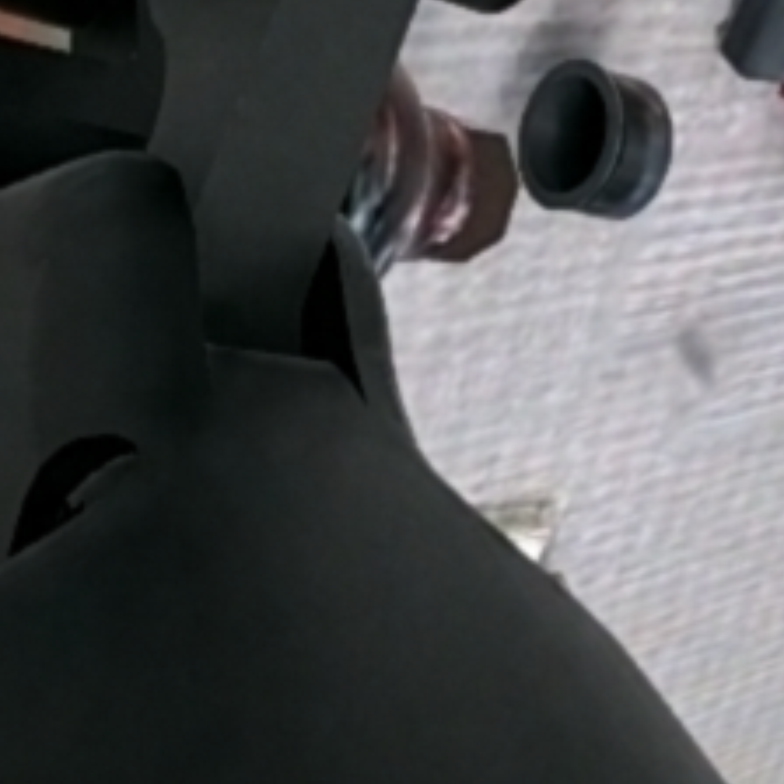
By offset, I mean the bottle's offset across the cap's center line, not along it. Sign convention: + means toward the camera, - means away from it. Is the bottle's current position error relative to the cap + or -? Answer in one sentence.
The error is +.
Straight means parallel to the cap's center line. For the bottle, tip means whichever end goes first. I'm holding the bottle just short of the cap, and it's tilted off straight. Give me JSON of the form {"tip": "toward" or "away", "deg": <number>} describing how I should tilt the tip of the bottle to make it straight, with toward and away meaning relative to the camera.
{"tip": "toward", "deg": 9}
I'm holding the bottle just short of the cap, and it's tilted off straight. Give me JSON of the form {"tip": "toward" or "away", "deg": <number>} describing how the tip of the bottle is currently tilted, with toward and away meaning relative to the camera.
{"tip": "away", "deg": 9}
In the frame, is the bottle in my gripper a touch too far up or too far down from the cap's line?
down
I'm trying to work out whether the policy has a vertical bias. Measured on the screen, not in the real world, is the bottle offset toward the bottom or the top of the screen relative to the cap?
Bottom
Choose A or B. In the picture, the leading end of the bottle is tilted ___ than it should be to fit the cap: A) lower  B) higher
B
